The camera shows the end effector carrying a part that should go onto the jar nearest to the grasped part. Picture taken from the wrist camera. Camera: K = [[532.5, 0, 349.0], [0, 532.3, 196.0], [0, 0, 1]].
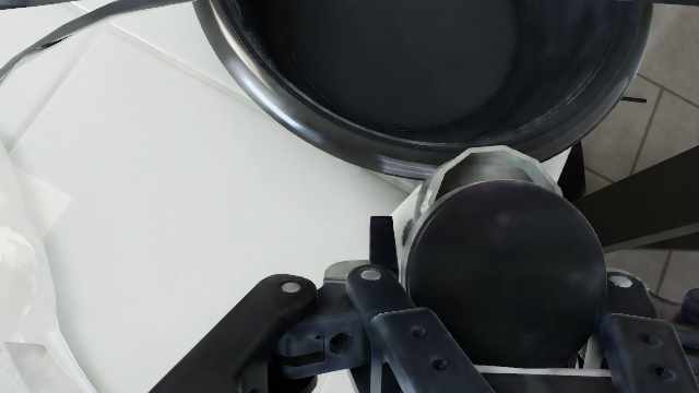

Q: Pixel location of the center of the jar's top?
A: [499, 213]
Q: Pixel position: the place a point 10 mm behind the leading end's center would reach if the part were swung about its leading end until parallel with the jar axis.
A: [511, 270]
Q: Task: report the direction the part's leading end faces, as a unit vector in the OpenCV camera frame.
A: [-0.01, 0.00, 1.00]
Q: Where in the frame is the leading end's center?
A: [493, 274]
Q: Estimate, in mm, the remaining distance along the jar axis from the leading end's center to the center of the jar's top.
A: 9 mm
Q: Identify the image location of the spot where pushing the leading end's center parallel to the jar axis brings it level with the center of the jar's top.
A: [479, 277]
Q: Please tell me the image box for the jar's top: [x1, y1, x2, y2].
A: [429, 145, 567, 287]
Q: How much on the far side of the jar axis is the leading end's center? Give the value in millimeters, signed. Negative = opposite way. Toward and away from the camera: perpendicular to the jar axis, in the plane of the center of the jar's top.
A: -12
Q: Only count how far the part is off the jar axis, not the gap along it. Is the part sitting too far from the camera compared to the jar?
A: No
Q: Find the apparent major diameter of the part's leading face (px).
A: 187 px
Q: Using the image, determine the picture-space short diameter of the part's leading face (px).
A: 185 px
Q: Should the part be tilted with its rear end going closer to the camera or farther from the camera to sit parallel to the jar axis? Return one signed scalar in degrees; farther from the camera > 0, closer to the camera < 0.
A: 11
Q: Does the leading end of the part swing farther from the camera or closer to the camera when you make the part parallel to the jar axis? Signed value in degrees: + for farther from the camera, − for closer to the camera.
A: -11
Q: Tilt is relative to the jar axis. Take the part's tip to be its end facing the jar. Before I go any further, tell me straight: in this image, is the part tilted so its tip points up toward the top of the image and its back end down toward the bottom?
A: Yes
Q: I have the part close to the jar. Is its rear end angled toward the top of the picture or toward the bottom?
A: Bottom
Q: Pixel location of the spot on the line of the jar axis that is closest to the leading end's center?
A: [514, 206]
